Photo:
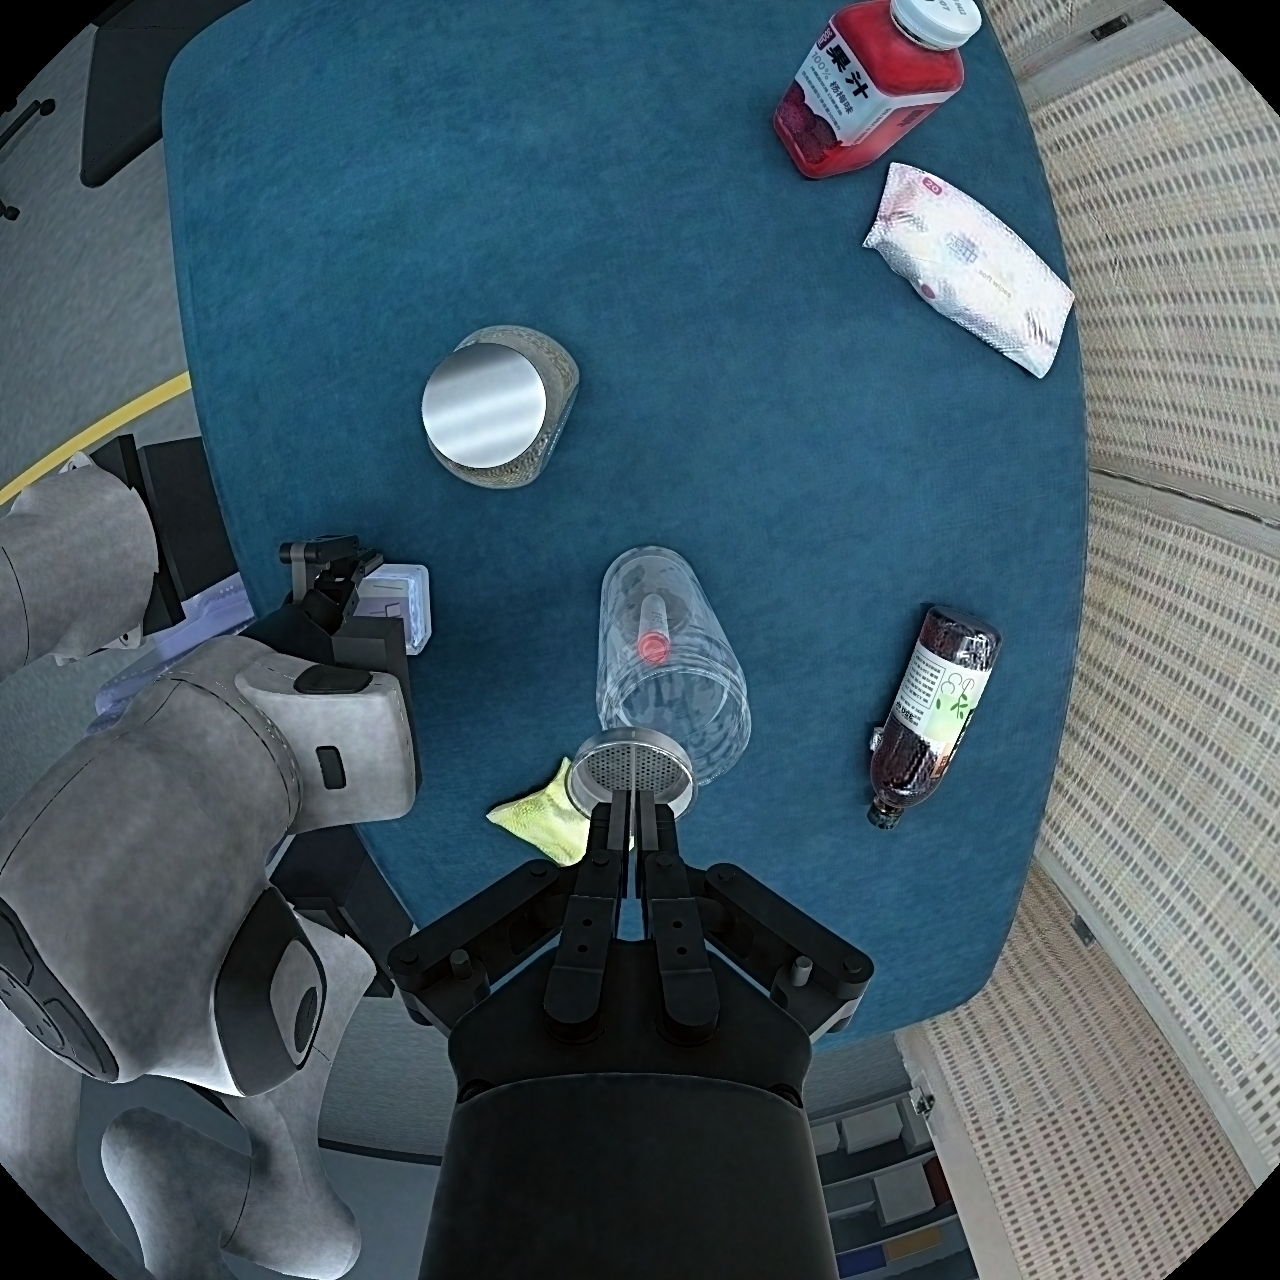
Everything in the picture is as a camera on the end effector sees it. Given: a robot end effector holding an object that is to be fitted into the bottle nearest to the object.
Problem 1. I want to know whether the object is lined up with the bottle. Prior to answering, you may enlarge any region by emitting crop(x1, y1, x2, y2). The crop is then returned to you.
crop(340, 520, 750, 930)
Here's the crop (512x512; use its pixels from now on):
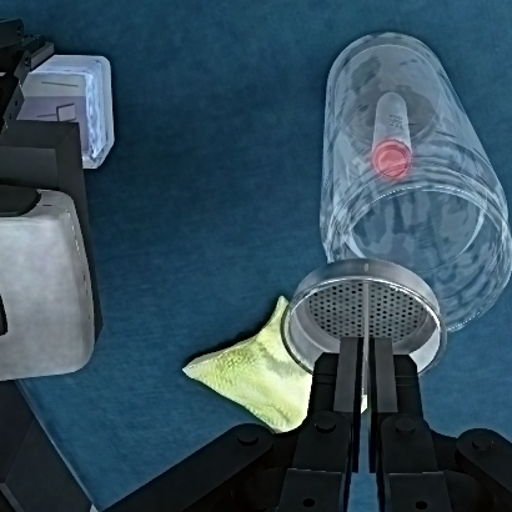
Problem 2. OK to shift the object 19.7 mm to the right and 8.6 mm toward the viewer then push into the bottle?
No. Tilt the object's rear end 7° to the right and 9° toward the viewer, pivoting on its leading end. Then make that move, and slide it straight in.
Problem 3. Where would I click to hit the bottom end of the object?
(366, 307)
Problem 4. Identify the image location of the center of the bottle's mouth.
(423, 266)
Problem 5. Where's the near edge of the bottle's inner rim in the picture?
(415, 191)
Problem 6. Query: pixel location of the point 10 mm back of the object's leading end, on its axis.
(363, 330)
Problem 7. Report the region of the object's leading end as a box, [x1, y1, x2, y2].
[297, 255, 435, 353]
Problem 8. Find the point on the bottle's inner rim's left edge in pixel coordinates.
(339, 277)
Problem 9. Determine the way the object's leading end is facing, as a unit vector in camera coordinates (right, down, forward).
[0.06, -0.53, 0.85]
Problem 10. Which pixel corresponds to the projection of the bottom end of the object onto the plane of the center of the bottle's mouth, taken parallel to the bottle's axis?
(365, 296)
